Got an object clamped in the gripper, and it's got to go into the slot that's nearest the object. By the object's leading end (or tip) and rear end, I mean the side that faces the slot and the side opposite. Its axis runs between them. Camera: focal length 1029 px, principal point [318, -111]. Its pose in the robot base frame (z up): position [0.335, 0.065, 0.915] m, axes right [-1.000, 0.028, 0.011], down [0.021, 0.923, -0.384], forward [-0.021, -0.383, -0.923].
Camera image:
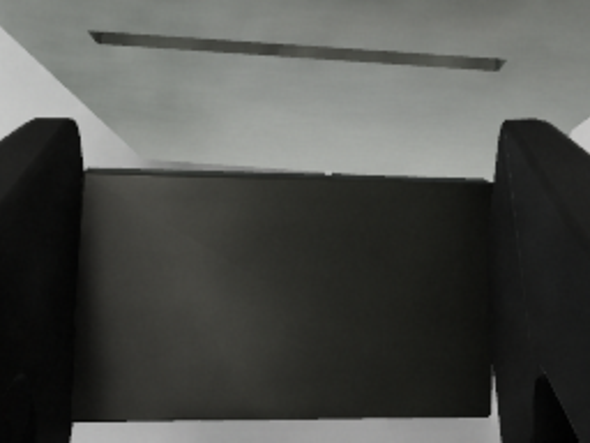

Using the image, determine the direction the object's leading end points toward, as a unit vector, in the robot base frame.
[-0.07, -0.97, 0.23]
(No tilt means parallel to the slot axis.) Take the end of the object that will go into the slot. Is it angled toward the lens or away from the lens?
Toward the lens
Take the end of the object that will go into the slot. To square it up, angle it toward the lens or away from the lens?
Away from the lens
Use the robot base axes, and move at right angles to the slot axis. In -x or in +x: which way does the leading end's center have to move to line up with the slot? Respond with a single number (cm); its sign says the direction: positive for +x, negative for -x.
0.0
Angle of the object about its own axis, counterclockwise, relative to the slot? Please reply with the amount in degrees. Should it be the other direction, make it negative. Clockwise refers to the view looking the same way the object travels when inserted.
-11
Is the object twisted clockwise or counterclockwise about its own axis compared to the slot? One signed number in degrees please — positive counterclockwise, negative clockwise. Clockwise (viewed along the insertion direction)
-11
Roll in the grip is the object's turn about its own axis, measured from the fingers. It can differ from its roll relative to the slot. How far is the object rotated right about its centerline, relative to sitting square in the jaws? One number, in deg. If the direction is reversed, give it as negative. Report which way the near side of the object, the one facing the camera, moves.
10
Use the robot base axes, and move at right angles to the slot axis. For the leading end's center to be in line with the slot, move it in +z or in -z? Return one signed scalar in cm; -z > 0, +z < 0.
0.0
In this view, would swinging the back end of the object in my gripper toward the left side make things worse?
No
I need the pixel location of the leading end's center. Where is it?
[293, 174]
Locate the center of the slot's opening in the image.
[296, 51]
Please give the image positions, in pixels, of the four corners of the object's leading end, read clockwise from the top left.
[83, 166], [484, 178], [497, 182], [82, 171]
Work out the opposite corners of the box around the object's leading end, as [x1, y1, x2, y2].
[82, 166, 497, 182]
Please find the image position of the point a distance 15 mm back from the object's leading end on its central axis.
[282, 411]
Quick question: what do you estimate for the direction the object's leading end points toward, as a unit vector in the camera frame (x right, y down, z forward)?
[0.05, -0.99, 0.16]
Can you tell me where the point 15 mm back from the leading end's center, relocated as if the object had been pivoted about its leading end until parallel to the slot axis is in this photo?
[275, 422]
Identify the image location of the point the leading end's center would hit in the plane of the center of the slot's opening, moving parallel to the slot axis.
[303, 52]
